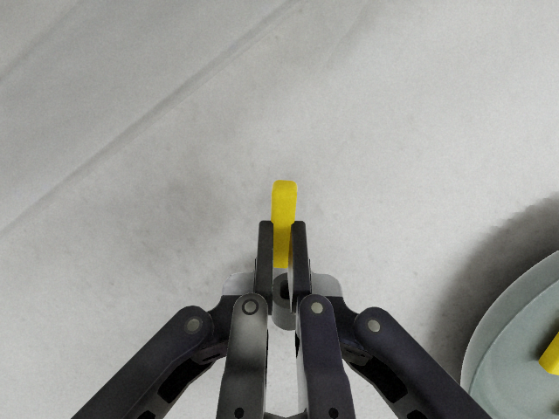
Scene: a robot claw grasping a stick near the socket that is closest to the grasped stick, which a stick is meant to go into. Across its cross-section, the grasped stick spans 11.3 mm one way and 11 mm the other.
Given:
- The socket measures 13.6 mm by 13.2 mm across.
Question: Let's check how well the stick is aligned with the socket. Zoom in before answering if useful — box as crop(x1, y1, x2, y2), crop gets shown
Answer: crop(190, 200, 330, 340)
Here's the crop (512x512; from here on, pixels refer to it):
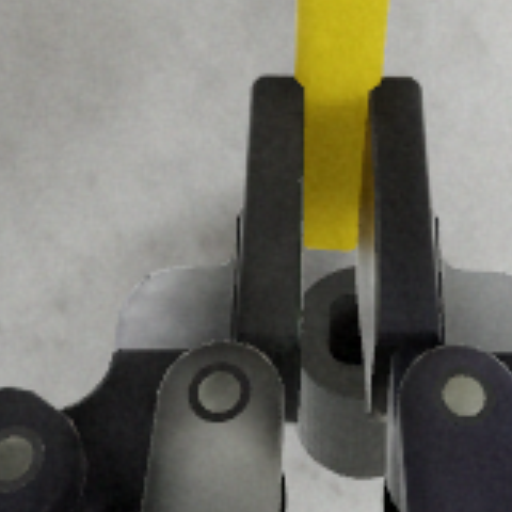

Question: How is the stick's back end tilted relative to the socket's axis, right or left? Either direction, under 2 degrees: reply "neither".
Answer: neither

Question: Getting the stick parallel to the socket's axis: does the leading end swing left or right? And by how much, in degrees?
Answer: 1 degree right

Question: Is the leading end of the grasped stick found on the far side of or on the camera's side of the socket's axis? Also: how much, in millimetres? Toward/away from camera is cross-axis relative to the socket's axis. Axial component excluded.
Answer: 1 mm to the camera's side

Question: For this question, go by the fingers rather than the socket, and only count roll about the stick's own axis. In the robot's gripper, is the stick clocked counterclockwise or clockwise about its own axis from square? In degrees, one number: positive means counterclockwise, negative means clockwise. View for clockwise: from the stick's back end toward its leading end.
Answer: -4

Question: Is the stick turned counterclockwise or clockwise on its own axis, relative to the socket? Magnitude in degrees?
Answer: 1 degree clockwise

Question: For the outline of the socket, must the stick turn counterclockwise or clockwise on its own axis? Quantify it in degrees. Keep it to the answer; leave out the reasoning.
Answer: 1 degree counterclockwise

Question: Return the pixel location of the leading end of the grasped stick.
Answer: x=329, y=227

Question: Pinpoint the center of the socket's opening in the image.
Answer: x=367, y=328

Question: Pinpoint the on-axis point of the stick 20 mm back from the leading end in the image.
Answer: x=335, y=137

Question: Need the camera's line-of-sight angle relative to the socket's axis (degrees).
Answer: 33

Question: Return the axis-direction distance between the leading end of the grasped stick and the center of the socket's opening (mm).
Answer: 29

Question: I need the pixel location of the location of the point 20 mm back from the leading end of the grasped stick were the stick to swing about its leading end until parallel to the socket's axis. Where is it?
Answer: x=331, y=135

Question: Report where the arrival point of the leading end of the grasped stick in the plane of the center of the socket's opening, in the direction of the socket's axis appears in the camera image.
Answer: x=327, y=333

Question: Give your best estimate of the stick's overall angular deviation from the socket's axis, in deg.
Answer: 1
